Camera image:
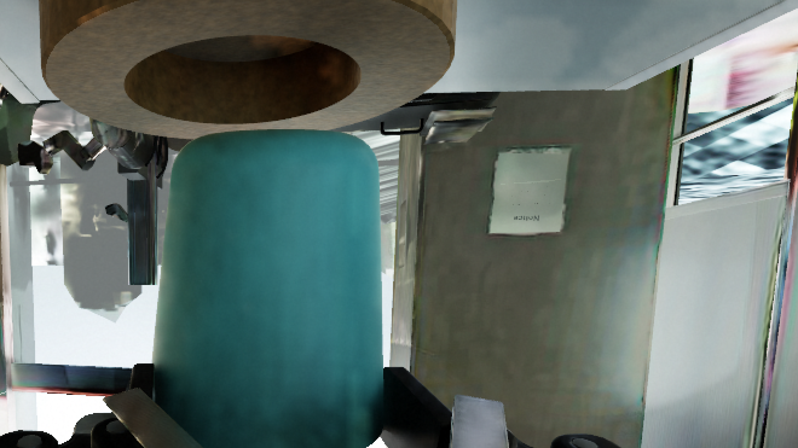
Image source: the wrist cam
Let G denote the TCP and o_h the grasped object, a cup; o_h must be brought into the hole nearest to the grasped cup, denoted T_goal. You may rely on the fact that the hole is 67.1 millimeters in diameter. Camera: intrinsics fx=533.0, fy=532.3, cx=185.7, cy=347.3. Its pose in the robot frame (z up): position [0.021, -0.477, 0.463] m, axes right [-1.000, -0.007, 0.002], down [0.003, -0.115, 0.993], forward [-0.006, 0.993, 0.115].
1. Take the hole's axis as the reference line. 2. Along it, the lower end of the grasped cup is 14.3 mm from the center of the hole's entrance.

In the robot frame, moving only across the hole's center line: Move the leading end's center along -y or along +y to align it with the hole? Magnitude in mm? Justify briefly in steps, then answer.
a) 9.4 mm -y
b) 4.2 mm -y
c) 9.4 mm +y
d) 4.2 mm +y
Move right ≈ -9.8 mm, along [-0.99, -0.13, 0.00]
Move farther from the camera ≈ 3.0 mm, along [-0.13, 0.99, 0.00]
y: -9.8 × -0.13 + 3.0 × 0.99 = 4.2 mm
=> d

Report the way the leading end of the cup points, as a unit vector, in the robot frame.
[0.00, -0.17, -0.99]

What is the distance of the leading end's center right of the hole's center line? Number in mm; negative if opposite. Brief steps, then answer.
Leading end at [273, 136], hole at [240, 89]
Gap along the axis ≈ 14.3 mm
Pushed straight in, it lands at [274, 83]
Its miss has a component of 34.6 px right
Scale that way ≈ 3.52 px/mm
Offset = 34.6 / 3.52 = 9.8 mm
=> 9.8

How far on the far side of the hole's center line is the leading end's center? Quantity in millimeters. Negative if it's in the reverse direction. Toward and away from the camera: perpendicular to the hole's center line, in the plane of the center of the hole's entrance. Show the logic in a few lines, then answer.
Leading end at [273, 136], hole at [240, 89]
Gap along the axis ≈ 14.3 mm
Pushed straight in, it lands at [274, 83]
Its miss has a component of 3.8 px closer to the camera
Scale that way ≈ 1.29 px/mm
Offset = 3.8 / 1.29 = 2.9 mm
=> -2.9

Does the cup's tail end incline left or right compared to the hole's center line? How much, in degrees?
1° left

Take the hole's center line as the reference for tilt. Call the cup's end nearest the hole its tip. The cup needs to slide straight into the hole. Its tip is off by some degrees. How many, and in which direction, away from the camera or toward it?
10 degrees, toward the camera.

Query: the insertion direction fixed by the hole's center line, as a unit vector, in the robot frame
[0.00, 0.00, -1.00]

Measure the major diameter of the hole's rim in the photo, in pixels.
237

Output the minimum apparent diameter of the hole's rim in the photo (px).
88

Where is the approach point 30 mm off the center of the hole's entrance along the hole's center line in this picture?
[239, 195]

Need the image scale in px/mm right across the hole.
3.5
